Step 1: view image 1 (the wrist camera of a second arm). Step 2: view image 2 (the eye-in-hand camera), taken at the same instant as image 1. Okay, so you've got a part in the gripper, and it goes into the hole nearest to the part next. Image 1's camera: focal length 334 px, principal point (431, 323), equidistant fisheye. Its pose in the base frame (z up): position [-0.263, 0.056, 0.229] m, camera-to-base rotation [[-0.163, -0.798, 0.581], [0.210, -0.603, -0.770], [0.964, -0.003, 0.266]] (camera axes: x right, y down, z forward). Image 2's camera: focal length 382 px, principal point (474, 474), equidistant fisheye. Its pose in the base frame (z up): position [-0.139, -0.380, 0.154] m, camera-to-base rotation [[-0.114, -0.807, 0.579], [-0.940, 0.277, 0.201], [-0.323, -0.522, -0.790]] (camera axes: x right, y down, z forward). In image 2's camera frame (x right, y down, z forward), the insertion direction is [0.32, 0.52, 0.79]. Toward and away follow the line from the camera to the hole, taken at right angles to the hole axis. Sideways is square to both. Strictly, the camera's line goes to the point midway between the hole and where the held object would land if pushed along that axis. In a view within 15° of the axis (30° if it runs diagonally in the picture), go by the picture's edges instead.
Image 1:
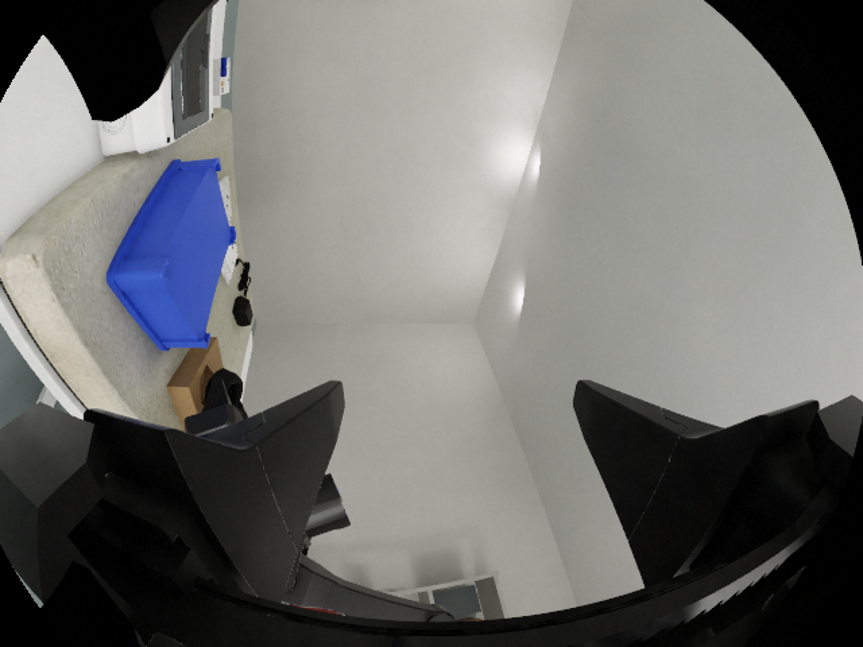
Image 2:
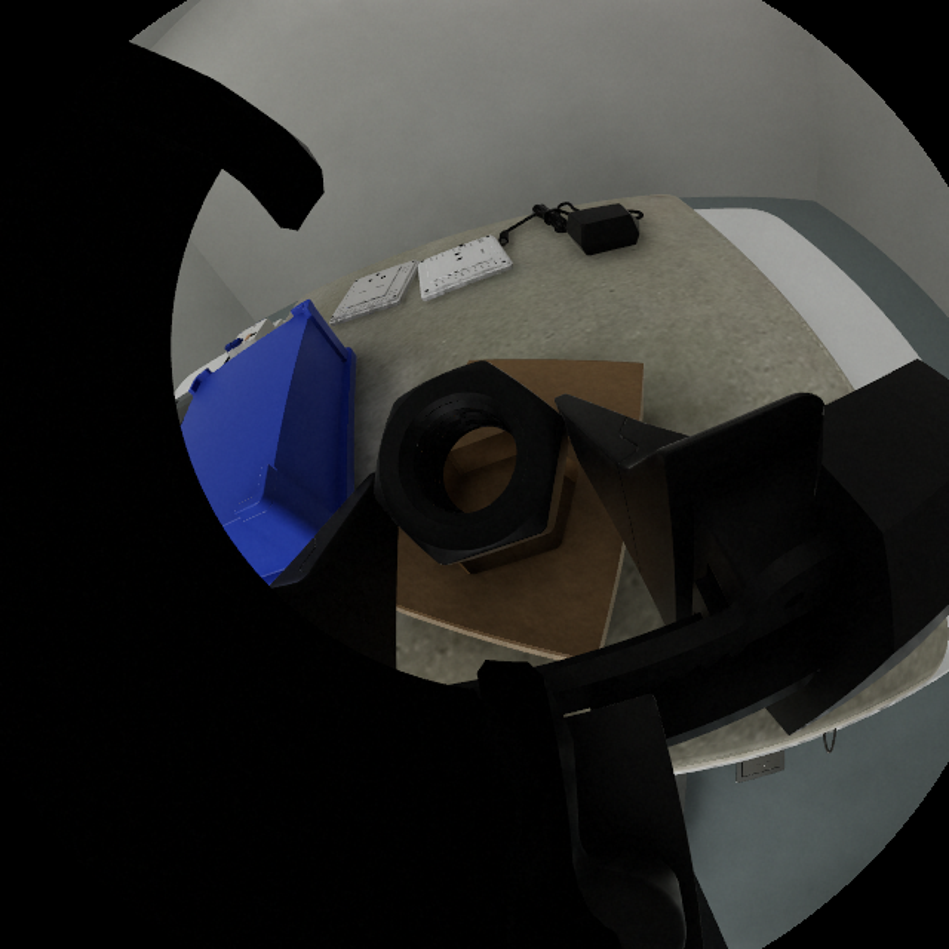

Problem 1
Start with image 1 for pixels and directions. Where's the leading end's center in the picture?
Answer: (216, 387)
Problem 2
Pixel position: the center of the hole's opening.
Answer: (207, 388)
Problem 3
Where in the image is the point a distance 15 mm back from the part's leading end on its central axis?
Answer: (224, 391)
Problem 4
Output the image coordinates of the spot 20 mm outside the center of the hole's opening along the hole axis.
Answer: (220, 388)
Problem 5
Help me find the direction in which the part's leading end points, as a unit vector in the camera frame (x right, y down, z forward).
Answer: [-0.96, -0.29, 0.02]
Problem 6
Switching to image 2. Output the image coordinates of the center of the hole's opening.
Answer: (497, 494)
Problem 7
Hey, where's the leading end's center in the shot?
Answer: (486, 472)
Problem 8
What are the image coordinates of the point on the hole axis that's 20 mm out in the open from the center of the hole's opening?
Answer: (481, 465)
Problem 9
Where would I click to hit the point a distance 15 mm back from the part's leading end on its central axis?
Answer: (474, 465)
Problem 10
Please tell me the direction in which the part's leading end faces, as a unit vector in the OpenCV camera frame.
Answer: [0.29, 0.15, 0.95]
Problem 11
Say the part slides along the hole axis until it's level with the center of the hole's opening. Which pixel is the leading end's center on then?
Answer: (497, 491)
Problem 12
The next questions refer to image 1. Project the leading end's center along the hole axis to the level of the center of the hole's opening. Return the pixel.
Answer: (208, 387)
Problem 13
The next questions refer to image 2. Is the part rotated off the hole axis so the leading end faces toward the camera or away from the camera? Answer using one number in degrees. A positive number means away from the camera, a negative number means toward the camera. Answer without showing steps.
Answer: 22
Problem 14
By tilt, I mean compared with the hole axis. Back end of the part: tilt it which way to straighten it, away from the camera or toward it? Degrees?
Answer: Away from the camera, 22°
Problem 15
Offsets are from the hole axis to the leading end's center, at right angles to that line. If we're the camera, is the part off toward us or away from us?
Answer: away from us
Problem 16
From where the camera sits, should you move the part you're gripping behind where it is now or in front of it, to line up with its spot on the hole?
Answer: In front
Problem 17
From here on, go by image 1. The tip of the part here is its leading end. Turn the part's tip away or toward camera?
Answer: toward
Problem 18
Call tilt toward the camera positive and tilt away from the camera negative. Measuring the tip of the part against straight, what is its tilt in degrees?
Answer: -13°
